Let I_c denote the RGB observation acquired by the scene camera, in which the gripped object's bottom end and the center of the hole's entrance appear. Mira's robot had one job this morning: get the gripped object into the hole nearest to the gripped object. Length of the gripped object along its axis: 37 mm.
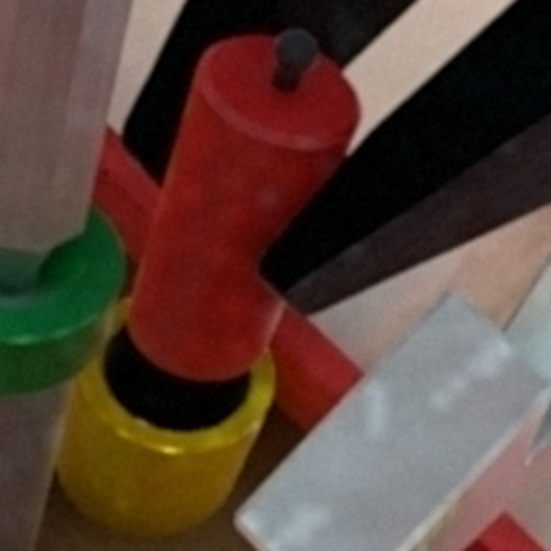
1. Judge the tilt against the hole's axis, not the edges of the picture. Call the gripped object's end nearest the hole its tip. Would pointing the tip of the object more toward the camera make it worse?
Yes
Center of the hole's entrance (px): (179, 366)
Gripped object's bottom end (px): (197, 328)
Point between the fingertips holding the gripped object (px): (214, 241)
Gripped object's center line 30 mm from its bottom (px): (277, 102)
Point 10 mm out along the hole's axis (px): (200, 309)
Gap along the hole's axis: 6 mm
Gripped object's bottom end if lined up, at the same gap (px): (192, 330)
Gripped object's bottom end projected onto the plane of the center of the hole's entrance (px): (184, 364)
